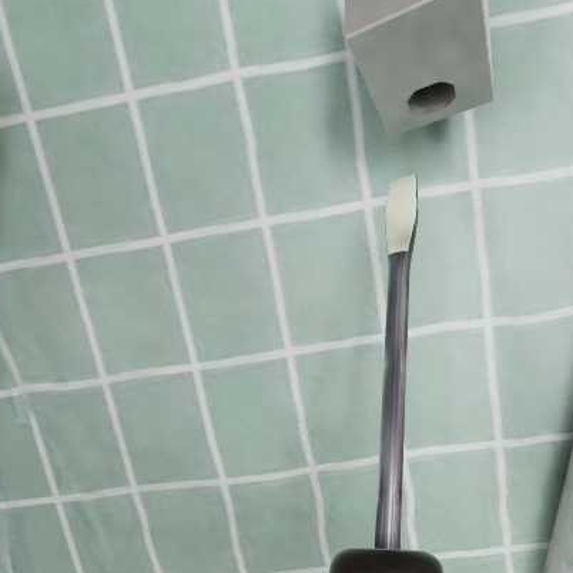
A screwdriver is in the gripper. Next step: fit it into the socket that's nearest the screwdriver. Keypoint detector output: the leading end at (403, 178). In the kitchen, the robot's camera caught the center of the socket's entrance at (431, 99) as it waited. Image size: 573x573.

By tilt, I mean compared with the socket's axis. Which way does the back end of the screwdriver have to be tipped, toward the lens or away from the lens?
Away from the lens
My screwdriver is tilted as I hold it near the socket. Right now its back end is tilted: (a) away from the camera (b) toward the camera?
b
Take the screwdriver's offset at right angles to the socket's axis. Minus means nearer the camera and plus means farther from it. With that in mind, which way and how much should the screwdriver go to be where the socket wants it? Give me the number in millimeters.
-3.3 mm
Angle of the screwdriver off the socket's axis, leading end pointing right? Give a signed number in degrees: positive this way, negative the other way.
3
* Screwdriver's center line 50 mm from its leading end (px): (396, 340)
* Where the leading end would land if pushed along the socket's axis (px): (401, 114)
